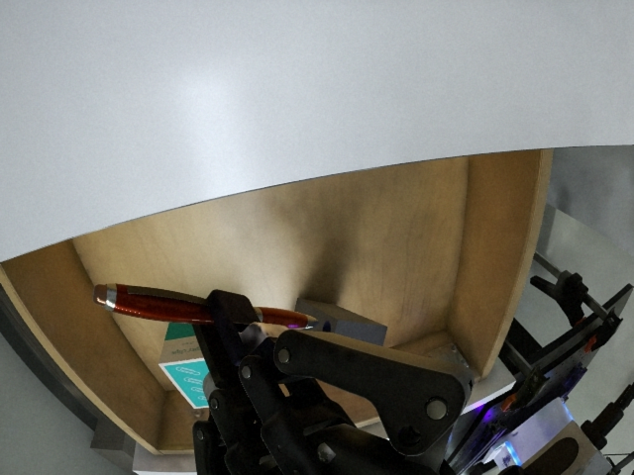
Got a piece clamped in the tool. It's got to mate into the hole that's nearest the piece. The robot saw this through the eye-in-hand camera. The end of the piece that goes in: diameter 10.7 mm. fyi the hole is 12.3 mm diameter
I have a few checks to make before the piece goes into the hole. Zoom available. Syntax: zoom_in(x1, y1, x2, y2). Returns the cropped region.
zoom_in(260, 270, 360, 370)
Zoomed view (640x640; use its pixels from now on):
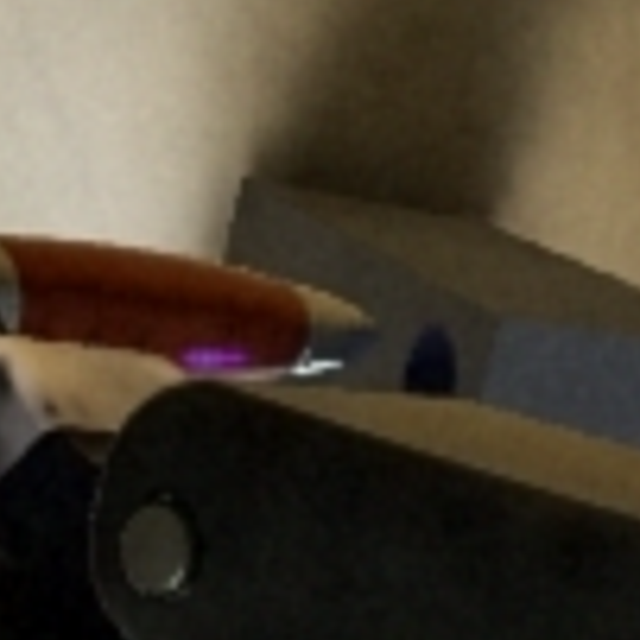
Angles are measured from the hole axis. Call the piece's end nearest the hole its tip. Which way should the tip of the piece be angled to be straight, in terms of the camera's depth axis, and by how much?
Toward the camera, 30°
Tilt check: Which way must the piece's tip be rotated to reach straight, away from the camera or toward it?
The tip must be rotated 30° toward the camera.
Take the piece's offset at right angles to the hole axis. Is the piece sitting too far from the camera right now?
No
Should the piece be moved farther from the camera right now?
Yes
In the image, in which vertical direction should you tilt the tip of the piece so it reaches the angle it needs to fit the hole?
Down
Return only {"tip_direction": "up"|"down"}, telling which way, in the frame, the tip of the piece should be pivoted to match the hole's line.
{"tip_direction": "down"}
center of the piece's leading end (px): (365, 335)
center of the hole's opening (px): (427, 385)
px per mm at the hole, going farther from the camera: 4.1
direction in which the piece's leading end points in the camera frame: [0.60, 0.25, 0.76]
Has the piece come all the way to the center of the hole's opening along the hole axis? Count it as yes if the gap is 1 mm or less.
no
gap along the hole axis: 8.9 mm
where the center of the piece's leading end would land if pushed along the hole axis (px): (443, 347)
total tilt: 30 degrees
